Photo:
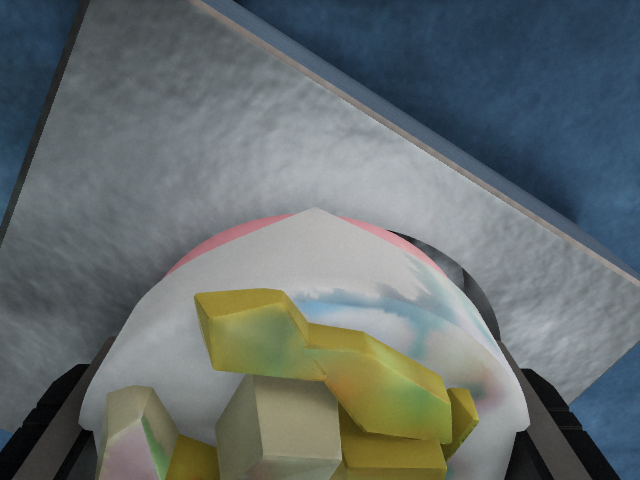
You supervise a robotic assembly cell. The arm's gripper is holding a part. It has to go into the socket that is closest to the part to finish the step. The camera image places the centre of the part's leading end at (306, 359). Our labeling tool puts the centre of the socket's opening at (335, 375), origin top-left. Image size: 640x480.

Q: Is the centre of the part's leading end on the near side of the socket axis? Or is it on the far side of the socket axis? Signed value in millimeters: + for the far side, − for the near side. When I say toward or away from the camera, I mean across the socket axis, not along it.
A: -5.5

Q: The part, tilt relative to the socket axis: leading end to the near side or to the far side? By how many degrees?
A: far side, 1°

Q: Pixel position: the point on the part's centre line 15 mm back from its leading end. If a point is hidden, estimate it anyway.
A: (306, 413)

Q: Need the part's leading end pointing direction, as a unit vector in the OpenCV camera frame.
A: [-0.02, -0.43, 0.90]

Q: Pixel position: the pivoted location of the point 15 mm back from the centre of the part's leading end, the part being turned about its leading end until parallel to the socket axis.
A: (307, 414)

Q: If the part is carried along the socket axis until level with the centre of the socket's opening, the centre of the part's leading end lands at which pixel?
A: (306, 356)
